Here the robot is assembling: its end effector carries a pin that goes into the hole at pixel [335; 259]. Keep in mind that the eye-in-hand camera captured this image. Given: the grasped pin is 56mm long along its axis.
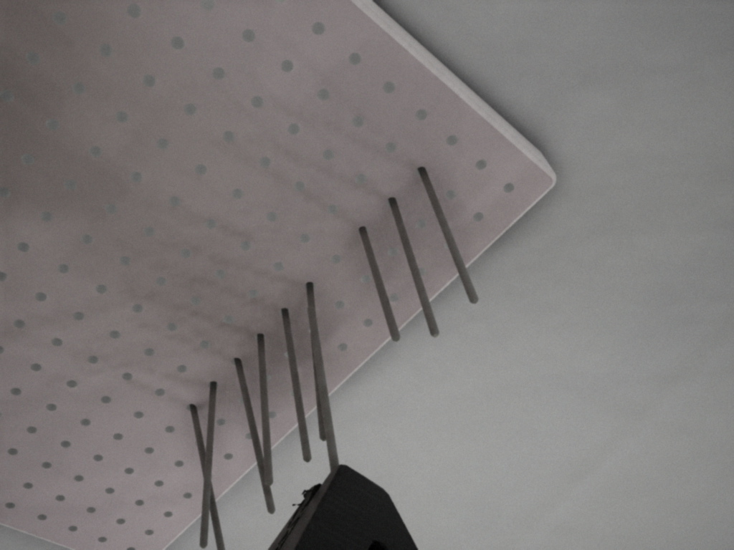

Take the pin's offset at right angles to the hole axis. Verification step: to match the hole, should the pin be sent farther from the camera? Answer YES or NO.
YES

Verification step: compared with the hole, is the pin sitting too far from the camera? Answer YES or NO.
NO

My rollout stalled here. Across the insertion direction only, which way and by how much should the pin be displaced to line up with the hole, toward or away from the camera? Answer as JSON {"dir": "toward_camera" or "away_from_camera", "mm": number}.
{"dir": "away_from_camera", "mm": 1.8}

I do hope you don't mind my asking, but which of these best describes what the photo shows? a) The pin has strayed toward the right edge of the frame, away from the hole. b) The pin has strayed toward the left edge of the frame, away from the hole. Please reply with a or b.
b

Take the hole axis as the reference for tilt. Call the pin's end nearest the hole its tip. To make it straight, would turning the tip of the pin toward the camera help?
No

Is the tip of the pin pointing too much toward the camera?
Yes

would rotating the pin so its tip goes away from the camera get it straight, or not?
yes
